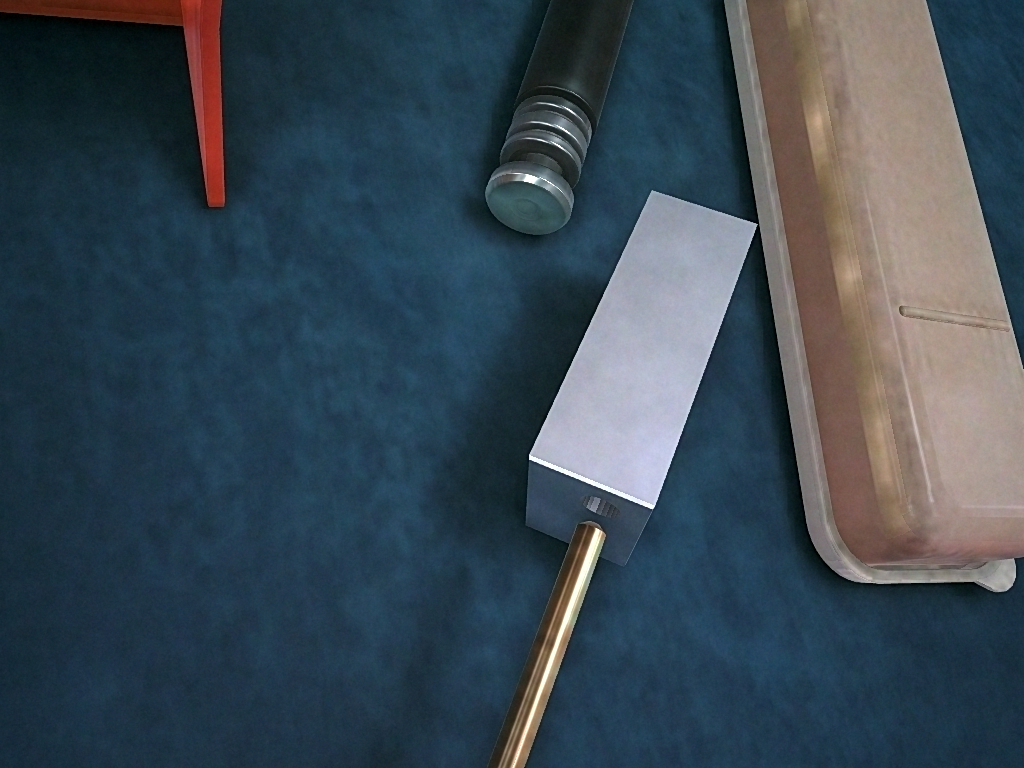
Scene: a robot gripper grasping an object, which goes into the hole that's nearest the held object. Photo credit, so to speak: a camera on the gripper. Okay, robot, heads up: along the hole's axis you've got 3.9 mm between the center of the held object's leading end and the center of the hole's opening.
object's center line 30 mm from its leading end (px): (512, 748)
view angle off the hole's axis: 70 deg
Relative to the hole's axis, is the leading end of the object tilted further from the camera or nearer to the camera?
nearer
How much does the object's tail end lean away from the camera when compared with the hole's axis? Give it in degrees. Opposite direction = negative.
4
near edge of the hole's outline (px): (603, 499)
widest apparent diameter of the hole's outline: 44 px
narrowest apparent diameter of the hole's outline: 15 px
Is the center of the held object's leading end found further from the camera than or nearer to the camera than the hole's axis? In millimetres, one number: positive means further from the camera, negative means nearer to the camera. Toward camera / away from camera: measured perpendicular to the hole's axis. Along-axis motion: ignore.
-3.5
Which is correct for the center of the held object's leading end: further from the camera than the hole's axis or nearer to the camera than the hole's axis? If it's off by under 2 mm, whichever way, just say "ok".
nearer
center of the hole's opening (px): (600, 506)
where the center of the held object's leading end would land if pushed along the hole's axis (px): (603, 498)
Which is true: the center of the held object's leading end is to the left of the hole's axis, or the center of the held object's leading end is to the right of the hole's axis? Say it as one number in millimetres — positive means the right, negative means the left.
0.0
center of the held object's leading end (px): (593, 523)
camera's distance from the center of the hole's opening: 11.1 cm
